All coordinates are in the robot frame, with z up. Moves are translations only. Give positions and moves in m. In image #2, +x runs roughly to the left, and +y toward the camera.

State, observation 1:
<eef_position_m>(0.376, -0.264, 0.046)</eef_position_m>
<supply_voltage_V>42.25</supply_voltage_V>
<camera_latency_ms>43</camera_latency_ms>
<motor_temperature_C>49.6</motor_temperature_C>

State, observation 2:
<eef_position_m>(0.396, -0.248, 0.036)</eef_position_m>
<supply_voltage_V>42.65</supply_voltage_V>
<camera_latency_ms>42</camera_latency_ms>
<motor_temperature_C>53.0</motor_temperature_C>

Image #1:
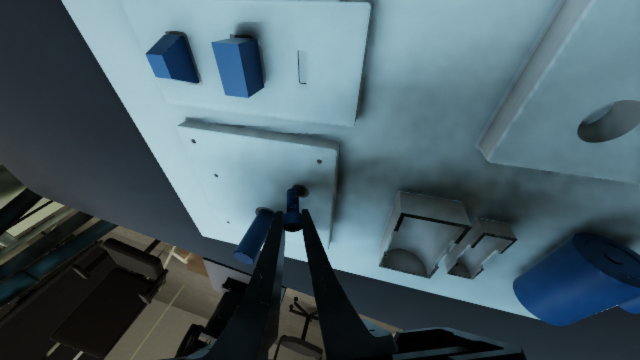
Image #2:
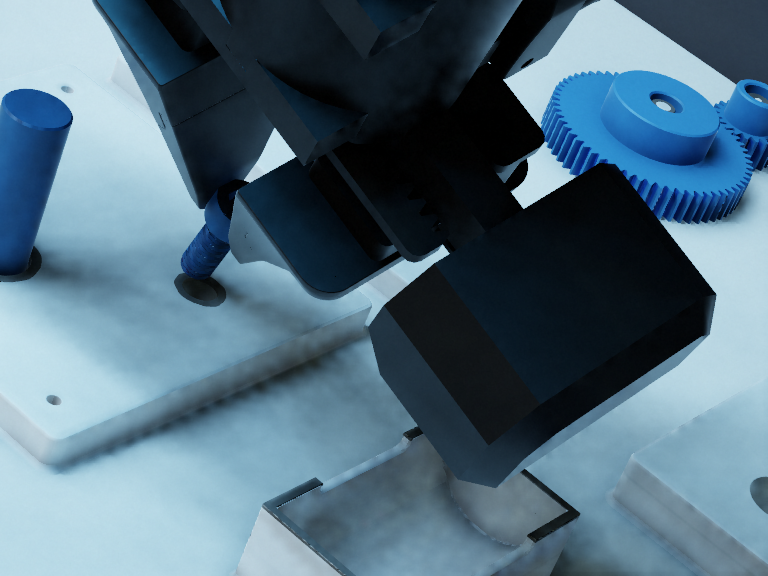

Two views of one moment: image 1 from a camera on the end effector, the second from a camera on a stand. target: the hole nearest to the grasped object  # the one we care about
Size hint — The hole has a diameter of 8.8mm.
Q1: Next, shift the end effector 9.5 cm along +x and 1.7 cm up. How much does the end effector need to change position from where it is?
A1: (0.095, 0.000, 0.017)

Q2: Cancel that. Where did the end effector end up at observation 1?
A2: (0.376, -0.264, 0.046)

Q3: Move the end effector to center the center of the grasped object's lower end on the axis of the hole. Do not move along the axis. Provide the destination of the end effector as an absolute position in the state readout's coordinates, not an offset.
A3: (0.393, -0.244, 0.036)
